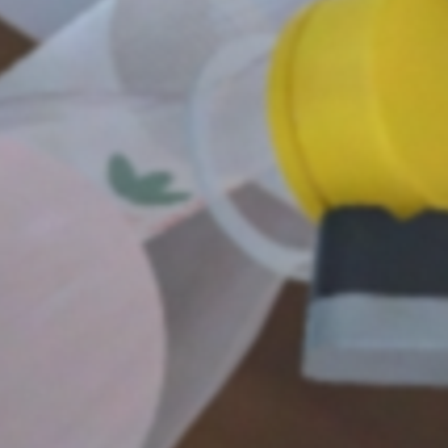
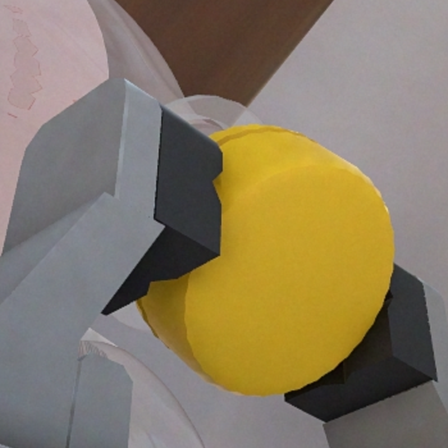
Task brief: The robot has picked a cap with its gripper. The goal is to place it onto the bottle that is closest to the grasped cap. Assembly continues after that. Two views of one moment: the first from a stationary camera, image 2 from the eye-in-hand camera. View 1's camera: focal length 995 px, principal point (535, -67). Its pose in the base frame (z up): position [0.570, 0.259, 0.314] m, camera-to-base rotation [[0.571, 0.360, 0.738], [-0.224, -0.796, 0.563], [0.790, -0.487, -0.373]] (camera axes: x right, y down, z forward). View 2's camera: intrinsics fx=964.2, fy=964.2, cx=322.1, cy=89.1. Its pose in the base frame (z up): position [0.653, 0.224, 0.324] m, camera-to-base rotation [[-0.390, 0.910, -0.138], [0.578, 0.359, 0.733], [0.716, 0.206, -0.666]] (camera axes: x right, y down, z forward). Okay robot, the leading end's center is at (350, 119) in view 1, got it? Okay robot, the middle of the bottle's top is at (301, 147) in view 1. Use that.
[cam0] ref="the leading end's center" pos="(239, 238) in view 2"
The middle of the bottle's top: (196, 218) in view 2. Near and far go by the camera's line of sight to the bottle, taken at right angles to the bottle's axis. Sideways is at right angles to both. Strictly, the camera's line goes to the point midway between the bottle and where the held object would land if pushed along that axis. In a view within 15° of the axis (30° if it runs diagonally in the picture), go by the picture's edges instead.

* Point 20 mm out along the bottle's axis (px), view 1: (417, 80)
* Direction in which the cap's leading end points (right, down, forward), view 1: [-0.88, 0.29, 0.38]
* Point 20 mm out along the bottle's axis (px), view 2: (300, 267)
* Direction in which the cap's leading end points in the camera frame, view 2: [-0.55, -0.24, 0.80]
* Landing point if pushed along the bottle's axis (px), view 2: (196, 218)
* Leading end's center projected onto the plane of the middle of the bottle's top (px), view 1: (301, 147)
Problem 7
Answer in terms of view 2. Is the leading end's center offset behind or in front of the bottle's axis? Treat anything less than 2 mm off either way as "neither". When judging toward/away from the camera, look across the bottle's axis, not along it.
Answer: neither
